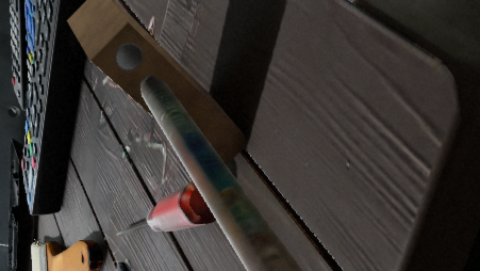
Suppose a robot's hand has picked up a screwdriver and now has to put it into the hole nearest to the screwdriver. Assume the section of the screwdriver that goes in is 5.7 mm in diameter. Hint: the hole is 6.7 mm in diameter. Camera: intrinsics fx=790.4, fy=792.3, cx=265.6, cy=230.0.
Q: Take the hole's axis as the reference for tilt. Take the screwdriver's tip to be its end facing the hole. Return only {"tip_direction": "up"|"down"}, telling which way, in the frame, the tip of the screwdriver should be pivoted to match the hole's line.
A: {"tip_direction": "up"}

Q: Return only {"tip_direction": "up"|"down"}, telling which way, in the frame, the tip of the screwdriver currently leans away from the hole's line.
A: {"tip_direction": "down"}

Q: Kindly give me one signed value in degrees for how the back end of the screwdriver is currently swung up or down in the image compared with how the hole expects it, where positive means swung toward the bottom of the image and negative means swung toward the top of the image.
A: -7°

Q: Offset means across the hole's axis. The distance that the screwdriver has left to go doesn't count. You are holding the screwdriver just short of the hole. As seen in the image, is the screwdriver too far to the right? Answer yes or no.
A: No

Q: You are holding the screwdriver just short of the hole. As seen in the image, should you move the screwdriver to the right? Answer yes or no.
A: Yes

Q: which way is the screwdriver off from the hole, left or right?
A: left

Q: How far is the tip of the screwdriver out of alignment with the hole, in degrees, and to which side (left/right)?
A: 4 degrees, right

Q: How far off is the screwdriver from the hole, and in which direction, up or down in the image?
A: 8.4 mm up
